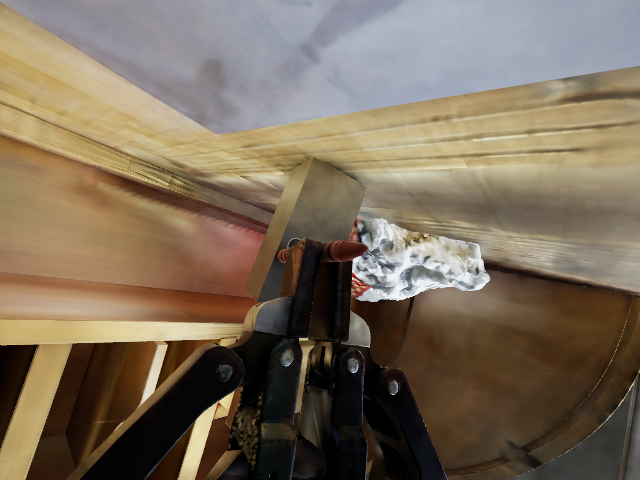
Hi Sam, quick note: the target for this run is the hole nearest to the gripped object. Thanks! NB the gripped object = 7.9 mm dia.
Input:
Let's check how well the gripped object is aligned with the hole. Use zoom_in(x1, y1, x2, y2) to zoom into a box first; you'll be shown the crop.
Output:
zoom_in(240, 210, 340, 310)
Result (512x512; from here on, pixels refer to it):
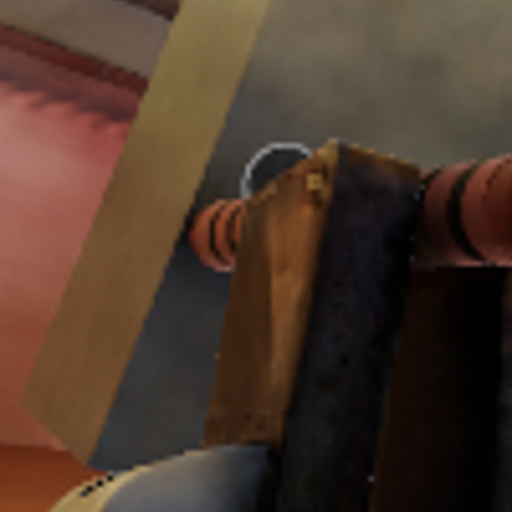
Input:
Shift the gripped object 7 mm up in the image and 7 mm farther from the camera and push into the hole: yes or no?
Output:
No. Swing the gripped object's tail end 5 degrees down in the image, pivoting on its leading end. Then make that move, and push it straight in.
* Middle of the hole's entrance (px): (284, 186)
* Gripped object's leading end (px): (221, 236)
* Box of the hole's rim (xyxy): [247, 147, 321, 225]
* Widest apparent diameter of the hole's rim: 79 px
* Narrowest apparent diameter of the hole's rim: 74 px
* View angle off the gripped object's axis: 18 degrees
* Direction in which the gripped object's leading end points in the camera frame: [-0.42, 0.08, 0.90]
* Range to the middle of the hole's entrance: 17.4 cm
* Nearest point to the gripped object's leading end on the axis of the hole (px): (288, 187)
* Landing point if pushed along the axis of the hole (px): (218, 236)
